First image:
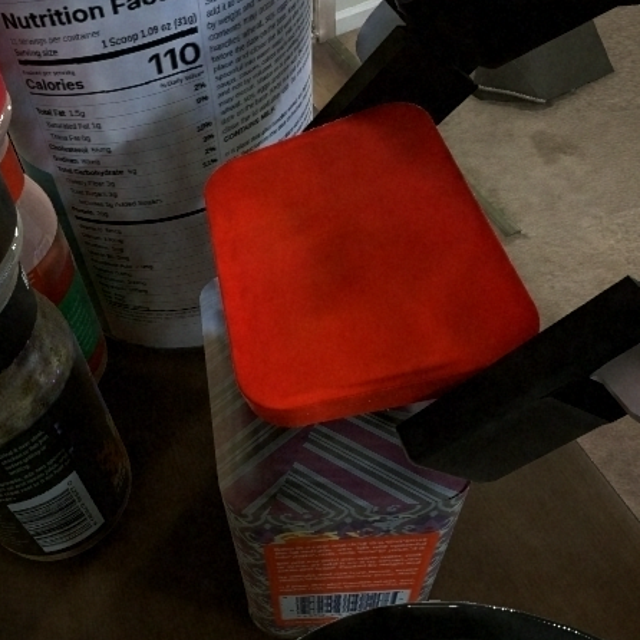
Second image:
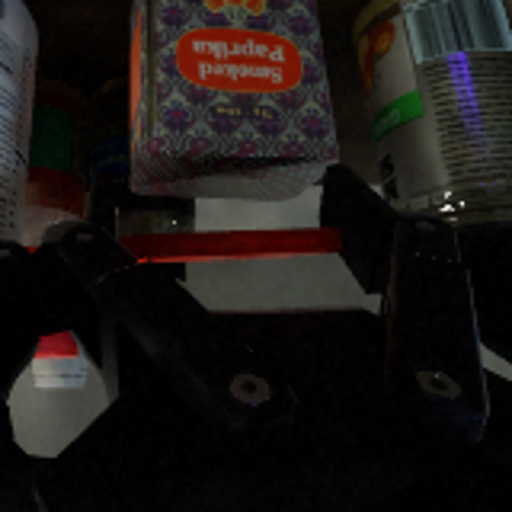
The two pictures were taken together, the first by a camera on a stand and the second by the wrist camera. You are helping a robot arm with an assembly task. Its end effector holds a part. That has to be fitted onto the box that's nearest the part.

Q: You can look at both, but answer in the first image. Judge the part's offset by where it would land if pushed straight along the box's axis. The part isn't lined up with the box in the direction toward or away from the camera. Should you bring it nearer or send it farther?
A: Nearer
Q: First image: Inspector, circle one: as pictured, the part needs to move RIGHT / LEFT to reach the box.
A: Left
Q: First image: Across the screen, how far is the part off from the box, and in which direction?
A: 5.0 mm to the right
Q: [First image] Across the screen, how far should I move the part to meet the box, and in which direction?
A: 5.0 mm to the left
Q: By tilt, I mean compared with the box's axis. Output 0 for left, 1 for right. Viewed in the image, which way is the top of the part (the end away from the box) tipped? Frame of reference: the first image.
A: 0
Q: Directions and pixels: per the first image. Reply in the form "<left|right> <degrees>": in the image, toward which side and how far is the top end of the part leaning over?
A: left 9
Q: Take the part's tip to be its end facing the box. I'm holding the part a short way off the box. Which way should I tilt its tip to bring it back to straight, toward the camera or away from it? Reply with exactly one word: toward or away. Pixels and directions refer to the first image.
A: toward
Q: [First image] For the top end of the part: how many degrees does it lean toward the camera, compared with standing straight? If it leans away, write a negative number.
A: +6°
